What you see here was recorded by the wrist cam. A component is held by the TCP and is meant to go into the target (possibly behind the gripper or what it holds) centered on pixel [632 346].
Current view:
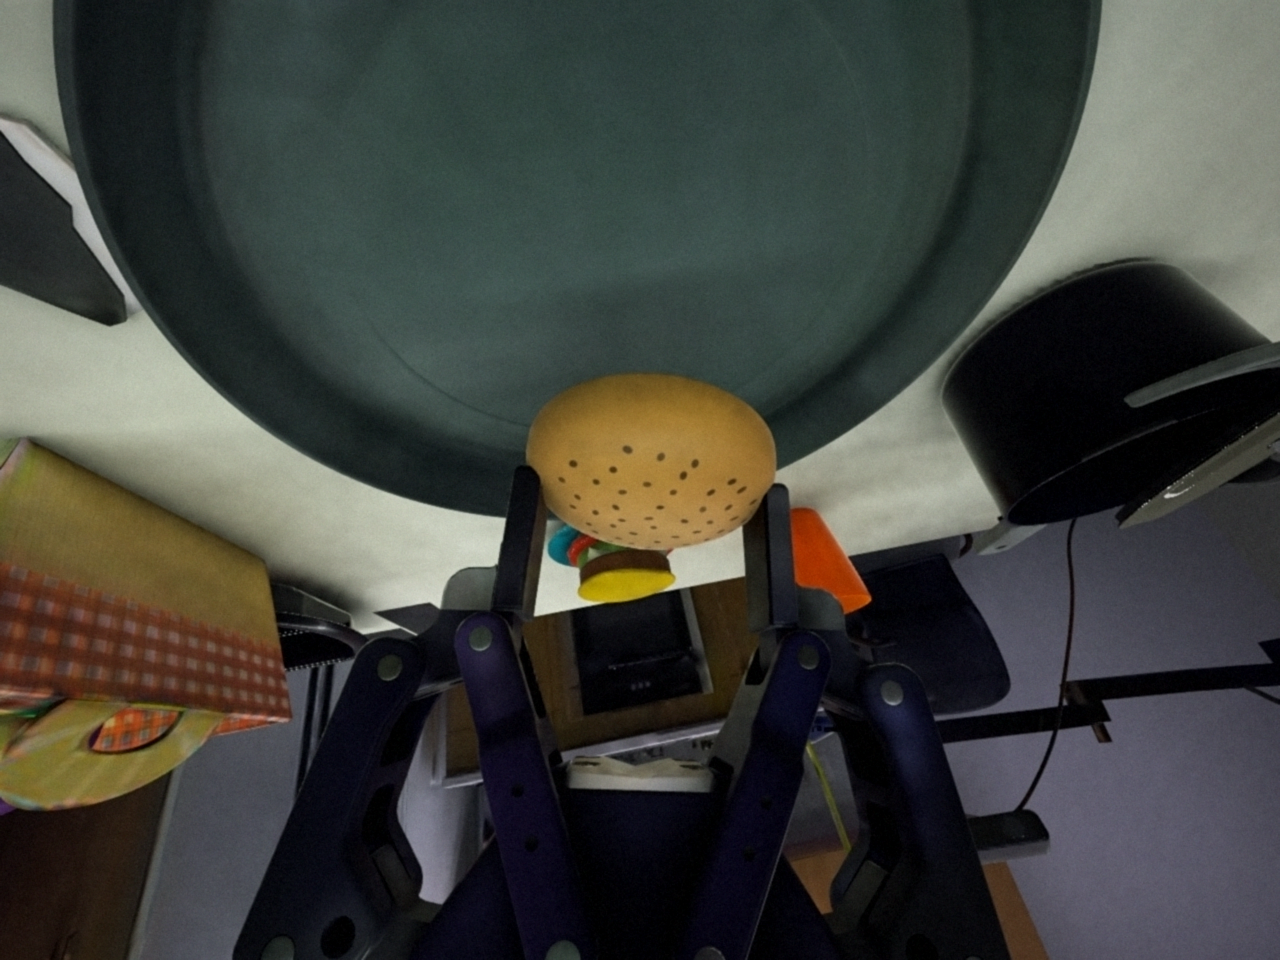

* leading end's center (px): (651, 456)
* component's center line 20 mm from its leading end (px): (646, 517)
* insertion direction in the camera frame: [-0.18, -0.86, 0.49]
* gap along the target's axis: 41.6 mm
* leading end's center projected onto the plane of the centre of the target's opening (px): (627, 349)

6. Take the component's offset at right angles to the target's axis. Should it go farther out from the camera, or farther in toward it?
Farther in toward the camera, 0.9 mm.

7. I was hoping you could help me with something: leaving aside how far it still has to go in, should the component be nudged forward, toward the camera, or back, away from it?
forward

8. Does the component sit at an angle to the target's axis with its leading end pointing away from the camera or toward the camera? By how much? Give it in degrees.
away, 6 degrees

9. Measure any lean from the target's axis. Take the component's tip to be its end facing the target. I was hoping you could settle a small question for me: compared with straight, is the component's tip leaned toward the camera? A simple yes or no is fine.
No

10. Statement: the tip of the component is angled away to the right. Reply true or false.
true

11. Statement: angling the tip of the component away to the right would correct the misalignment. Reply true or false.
false
